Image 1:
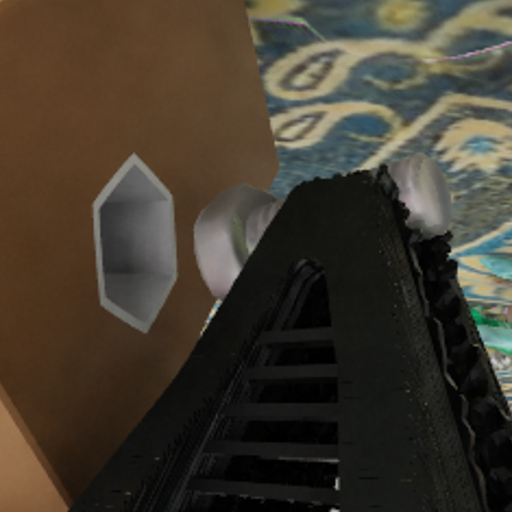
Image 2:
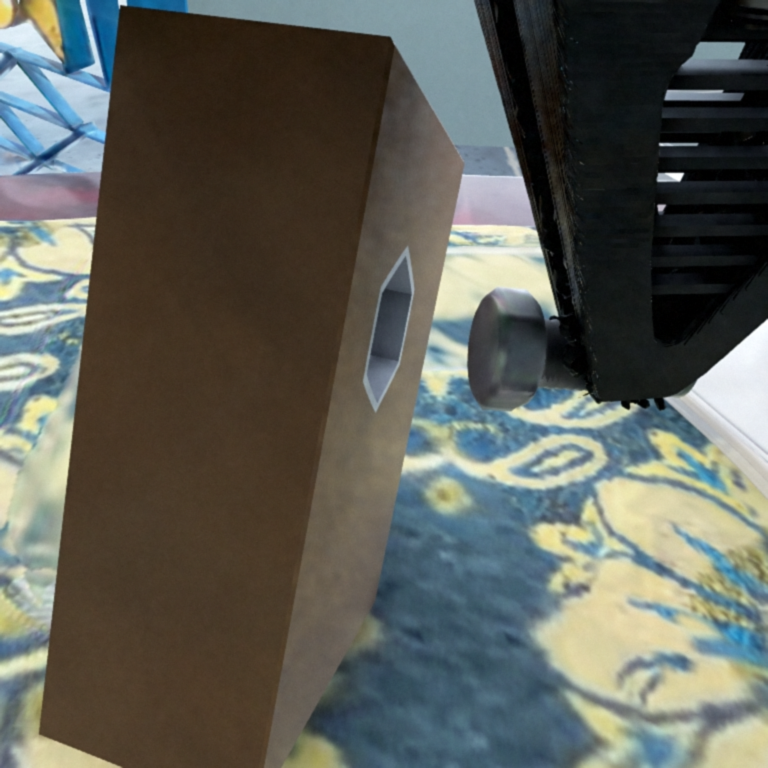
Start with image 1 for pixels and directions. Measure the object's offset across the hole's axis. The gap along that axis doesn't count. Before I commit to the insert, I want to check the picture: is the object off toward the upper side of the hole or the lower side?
It's off toward the lower side in the picture.
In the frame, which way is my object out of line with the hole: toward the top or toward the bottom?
bottom
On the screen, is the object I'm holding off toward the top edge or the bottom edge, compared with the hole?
bottom
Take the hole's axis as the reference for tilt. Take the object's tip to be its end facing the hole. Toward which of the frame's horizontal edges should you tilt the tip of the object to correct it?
Toward the top edge
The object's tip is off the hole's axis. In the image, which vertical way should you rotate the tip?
Up
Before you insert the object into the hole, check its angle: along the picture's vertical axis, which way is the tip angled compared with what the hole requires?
Down
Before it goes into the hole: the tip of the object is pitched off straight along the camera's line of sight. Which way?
Away from the lens
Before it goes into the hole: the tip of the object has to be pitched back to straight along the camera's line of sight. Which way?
Toward the lens
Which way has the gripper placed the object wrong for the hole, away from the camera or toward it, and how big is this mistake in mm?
Away from the camera, 0.7 mm.
